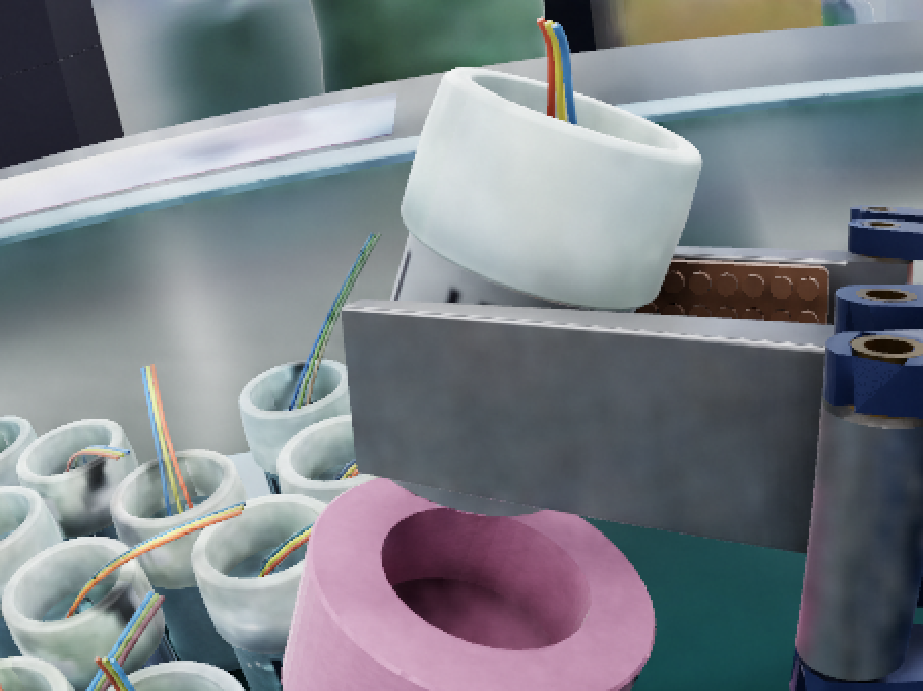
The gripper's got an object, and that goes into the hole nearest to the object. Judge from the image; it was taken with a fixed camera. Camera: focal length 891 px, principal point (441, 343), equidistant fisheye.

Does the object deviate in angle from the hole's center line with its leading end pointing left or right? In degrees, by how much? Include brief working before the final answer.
Leading end at (462, 447)
50 mm back along its center line: (571, 125)
If it were straight, that would be at (560, 121)
The difference has a component of 11.0 px right
At about 7.77 px/mm, that's 11.0 / 7.77 = 1.4 mm
Its rear end leans asin(1.4 / 50) = 2° that way, so its leading end points left
Final answer: 2° left

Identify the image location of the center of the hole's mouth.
(488, 572)

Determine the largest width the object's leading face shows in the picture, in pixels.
227

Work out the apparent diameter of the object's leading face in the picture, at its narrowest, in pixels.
116

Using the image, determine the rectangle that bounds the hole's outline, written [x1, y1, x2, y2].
[381, 507, 591, 649]

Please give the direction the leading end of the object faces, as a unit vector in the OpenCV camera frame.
[-0.27, 0.87, 0.42]

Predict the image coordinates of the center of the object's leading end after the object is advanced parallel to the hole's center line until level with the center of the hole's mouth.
(430, 549)
